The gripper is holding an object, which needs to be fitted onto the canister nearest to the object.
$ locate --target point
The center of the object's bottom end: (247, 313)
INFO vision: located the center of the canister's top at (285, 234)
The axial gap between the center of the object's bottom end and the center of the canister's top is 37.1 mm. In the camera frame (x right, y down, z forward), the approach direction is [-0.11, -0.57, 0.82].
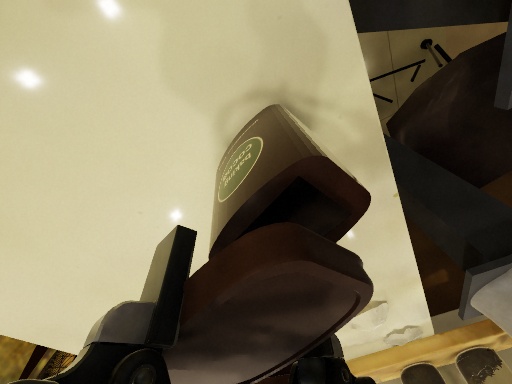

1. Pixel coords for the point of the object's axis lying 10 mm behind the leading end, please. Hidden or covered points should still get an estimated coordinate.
(251, 339)

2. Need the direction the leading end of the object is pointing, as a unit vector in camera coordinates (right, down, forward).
[-0.21, -0.56, 0.80]

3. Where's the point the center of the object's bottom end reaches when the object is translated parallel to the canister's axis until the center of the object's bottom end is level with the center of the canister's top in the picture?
(242, 246)

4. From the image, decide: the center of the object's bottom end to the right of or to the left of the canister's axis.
left

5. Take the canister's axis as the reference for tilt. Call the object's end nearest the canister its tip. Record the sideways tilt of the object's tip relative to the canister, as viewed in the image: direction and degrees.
Left, 6°

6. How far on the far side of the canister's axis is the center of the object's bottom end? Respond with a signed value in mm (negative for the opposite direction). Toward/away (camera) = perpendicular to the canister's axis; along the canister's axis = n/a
3.4

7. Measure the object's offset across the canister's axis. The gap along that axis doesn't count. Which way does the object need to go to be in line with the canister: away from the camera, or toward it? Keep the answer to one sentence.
It needs to go toward the camera.
